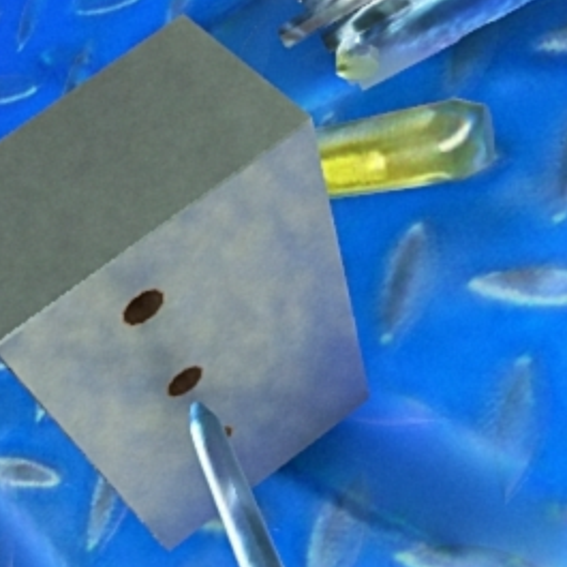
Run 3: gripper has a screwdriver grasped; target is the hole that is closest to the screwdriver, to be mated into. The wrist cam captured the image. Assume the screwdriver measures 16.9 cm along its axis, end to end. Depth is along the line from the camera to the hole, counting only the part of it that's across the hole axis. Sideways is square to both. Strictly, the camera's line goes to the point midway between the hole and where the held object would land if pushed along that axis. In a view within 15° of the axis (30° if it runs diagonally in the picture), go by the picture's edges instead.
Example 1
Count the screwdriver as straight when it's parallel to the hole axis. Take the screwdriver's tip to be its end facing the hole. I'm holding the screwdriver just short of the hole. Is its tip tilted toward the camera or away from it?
Away from the camera.
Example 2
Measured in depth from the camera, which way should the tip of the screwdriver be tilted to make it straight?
Toward the camera
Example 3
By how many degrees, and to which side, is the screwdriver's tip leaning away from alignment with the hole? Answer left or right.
10 degrees, right
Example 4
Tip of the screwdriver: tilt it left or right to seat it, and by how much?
Left by 10°
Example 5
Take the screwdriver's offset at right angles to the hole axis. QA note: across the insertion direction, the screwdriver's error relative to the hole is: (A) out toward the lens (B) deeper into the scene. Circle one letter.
B
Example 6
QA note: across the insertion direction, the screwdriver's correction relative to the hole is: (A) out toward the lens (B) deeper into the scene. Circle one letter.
A
